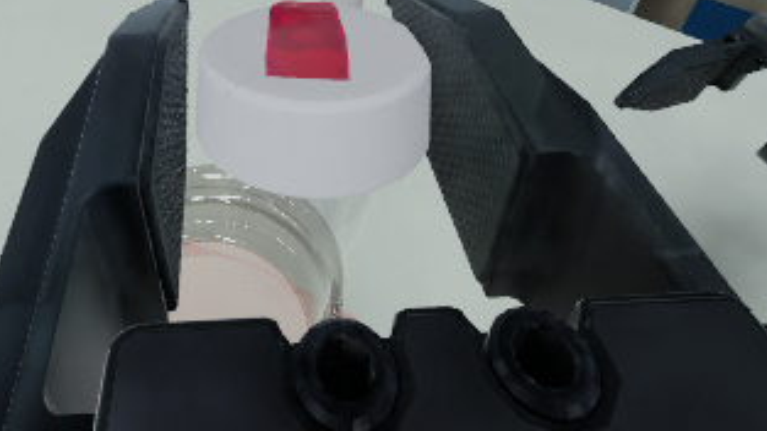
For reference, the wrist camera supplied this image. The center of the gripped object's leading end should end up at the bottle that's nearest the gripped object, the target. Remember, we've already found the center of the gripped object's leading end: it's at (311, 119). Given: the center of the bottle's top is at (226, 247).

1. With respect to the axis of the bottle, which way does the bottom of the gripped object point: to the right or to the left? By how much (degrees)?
right, 11 degrees
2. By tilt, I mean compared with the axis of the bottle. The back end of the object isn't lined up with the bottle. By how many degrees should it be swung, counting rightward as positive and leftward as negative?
+11°
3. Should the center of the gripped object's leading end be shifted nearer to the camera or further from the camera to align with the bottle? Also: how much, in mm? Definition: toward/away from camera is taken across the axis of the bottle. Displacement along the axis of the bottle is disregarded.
nearer, 22.2 mm
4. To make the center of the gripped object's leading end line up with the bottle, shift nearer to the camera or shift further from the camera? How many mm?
nearer, 22.2 mm
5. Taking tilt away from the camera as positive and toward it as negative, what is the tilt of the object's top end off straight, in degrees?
+3°
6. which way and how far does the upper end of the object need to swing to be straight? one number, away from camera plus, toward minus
-3°
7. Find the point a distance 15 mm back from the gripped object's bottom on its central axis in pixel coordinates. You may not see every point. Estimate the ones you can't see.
(312, 41)
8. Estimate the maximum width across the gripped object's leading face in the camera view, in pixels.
234 px
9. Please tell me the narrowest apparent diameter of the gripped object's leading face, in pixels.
135 px
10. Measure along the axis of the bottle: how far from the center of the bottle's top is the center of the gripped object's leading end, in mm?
9.8 mm
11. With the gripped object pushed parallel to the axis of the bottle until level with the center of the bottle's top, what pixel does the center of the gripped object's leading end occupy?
(301, 161)
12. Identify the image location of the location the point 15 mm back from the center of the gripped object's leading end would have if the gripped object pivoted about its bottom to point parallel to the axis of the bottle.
(329, 45)
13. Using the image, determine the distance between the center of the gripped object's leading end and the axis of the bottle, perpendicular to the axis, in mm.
23.9 mm
